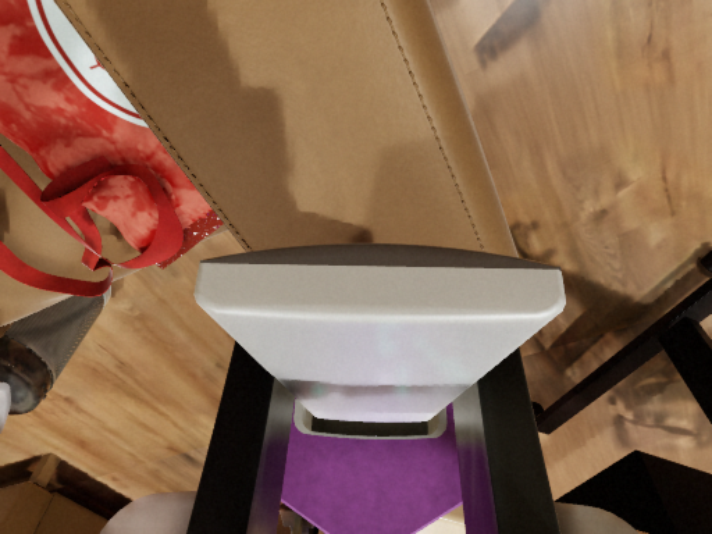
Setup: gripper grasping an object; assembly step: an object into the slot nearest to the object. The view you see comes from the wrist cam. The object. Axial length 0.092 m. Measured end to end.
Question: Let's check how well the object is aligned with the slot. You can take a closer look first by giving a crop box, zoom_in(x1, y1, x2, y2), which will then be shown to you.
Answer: zoom_in(170, 90, 570, 490)
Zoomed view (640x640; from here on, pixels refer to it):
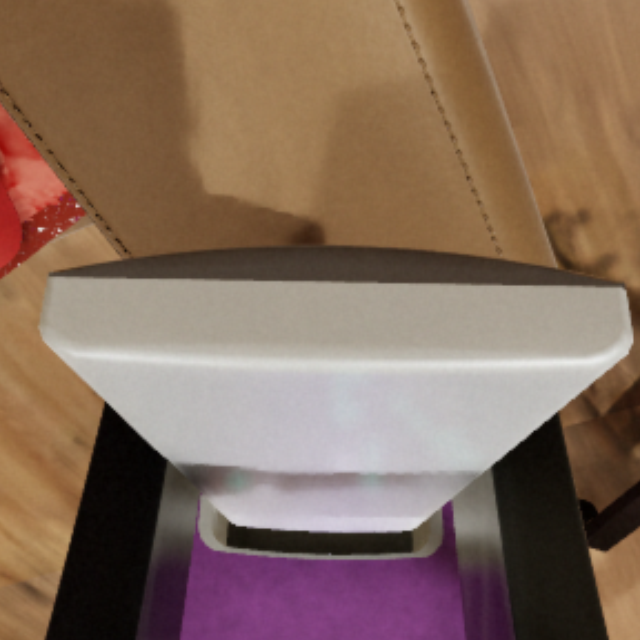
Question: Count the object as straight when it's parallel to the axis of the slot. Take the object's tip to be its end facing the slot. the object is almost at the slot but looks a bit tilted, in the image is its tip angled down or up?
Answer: its tip is angled up.
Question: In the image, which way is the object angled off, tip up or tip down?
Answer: Tip up
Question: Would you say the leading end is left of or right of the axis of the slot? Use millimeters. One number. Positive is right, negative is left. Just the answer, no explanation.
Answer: 0.5
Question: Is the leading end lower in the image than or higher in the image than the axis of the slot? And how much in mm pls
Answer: higher, 0.4 mm
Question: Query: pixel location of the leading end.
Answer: [323, 507]
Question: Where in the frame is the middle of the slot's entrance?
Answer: [320, 515]
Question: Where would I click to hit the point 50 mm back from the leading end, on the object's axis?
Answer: [325, 450]
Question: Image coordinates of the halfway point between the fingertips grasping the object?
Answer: [325, 418]
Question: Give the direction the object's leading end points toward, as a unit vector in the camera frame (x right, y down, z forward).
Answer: [0.03, 0.39, 0.92]
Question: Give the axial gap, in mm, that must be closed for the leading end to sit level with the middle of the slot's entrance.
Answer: Hard to tell from nearly end-on: probably 0 to 11 mm. A side view would settle it.
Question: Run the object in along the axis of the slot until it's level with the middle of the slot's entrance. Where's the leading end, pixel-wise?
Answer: [323, 513]
